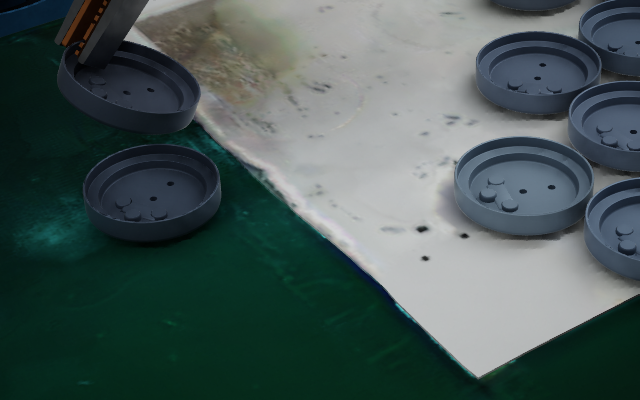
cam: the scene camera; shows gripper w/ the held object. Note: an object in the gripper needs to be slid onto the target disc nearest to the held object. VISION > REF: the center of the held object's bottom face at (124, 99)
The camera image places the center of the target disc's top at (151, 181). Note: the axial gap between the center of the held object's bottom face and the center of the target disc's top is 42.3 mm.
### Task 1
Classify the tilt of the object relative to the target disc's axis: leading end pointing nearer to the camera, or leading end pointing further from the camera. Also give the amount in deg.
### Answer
1° nearer
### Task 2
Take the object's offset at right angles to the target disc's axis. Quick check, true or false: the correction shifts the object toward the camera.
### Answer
True
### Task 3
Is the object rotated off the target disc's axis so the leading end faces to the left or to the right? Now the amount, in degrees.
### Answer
22° left
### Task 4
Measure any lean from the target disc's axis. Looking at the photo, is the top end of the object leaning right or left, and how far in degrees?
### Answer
Right, 22°
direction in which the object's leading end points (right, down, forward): [-0.32, 0.81, 0.49]
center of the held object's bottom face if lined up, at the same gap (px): (141, 105)
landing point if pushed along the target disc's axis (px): (135, 175)
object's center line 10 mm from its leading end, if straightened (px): (122, 80)
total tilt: 22°
